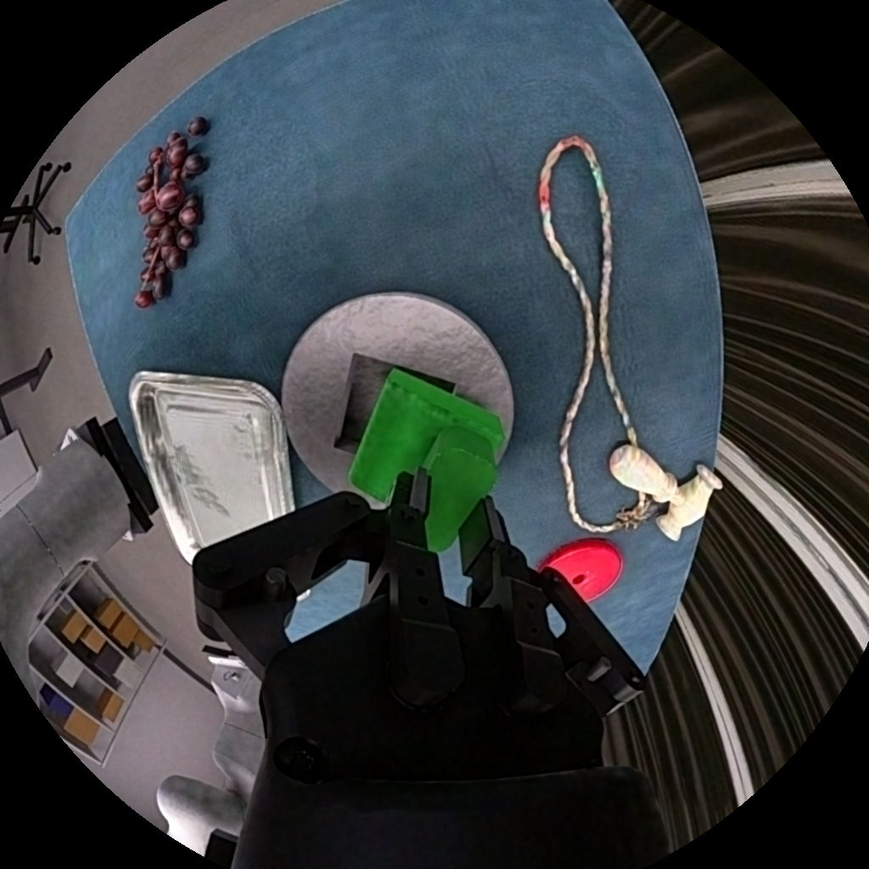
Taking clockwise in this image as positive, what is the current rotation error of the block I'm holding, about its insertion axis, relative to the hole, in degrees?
+7.3°
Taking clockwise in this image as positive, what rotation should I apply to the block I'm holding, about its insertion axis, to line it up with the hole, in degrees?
-7.3°
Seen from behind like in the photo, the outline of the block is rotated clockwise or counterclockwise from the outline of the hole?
clockwise
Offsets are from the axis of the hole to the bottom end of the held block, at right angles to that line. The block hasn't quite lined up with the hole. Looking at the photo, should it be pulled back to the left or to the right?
It should be pulled back to the left.
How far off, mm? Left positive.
-23 mm
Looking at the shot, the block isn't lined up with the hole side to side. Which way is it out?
Right
